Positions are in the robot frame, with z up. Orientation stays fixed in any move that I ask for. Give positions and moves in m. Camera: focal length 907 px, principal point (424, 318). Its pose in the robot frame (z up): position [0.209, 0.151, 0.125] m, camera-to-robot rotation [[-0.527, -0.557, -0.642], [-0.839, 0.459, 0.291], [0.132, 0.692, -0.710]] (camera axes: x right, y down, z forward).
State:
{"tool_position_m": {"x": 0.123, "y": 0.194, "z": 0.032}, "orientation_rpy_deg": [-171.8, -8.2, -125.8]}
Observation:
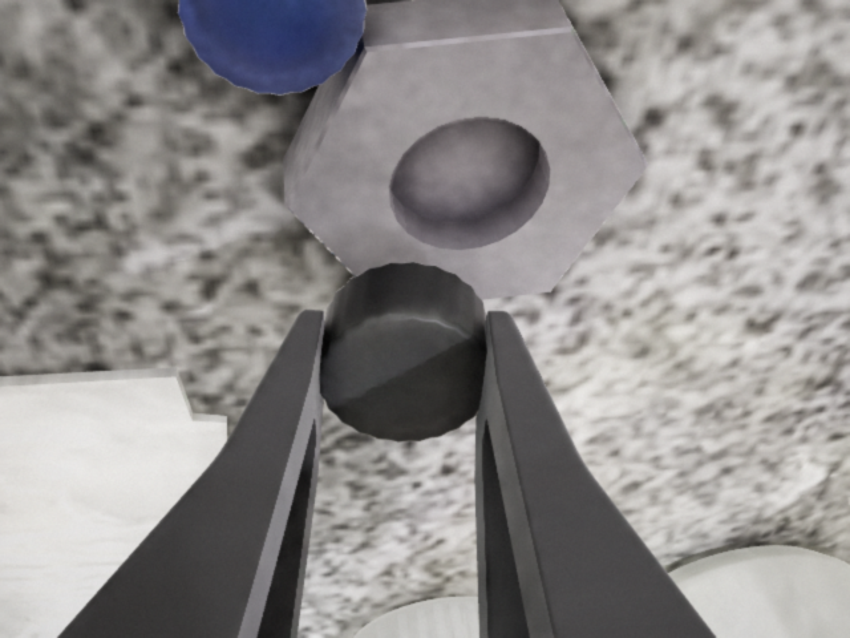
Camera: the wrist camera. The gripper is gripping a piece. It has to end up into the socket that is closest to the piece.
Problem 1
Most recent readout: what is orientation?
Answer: [-171.8, -8.2, -125.8]
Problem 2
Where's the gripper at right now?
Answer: {"x": 0.123, "y": 0.194, "z": 0.032}
